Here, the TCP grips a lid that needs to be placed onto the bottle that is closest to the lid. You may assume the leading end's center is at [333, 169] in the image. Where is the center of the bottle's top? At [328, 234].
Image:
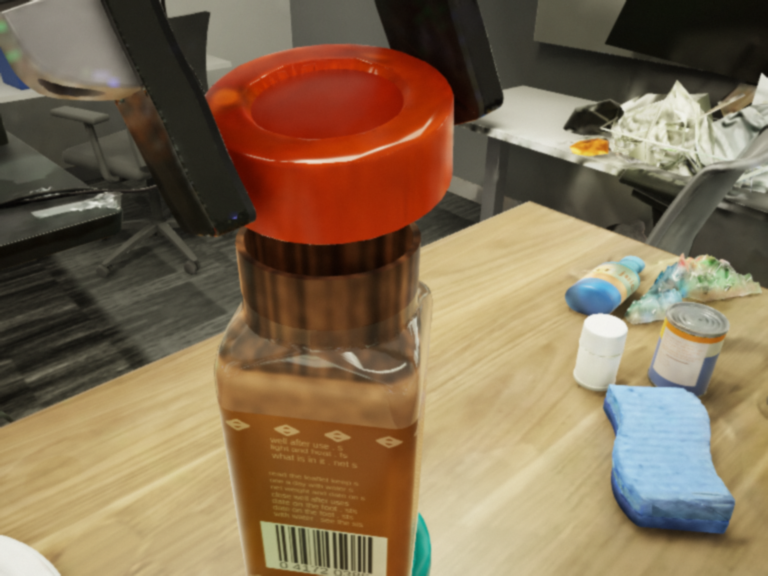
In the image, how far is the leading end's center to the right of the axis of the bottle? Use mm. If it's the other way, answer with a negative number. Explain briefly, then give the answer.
Leading end at [333, 169], bottle at [328, 234]
Gap along the axis ≈ 14.6 mm
Pushed straight on, it lands at [335, 238]
Its miss has a component of 7.4 px to the right
Scale that way ≈ 4.96 px/mm
Offset = 7.4 / 4.96 = 1.5 mm
Final answer: 1.5
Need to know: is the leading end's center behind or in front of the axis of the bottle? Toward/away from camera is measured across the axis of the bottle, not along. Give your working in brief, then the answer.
Leading end at [333, 169], bottle at [328, 234]
Gap along the axis ≈ 14.6 mm
Pushed straight on, it lands at [335, 238]
Its miss has a component of 4.4 px toward the viewer
Scale that way ≈ 2.23 px/mm
Offset = 4.4 / 2.23 = 2.0 mm
Final answer: in front
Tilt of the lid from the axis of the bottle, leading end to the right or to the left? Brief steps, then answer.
Leading end at [333, 169]
10 mm back along its center line: [328, 122]
If it were straight, that would be at [331, 116]
The difference has a component of 3.5 px to the left
At about 5.61 px/mm, that's 3.5 / 5.61 = 0.6 mm
Its top leans asin(0.6 / 10) = 3° that way, so its leading end points to the right
Final answer: right
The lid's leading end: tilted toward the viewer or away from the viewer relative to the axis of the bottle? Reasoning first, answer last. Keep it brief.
If it were straight, the lid would be seen about 69° from end-on
It's seen about 57° from end-on
Its top leans 69 - 57 = 12° toward the viewer, so its leading end points away from the viewer
Final answer: away
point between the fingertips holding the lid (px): [356, 183]
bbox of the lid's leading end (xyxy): [214, 111, 452, 245]
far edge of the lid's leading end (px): [329, 111]
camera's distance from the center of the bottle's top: 12.8 cm
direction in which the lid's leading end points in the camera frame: [0.03, 0.71, 0.70]
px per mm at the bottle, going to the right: 4.9
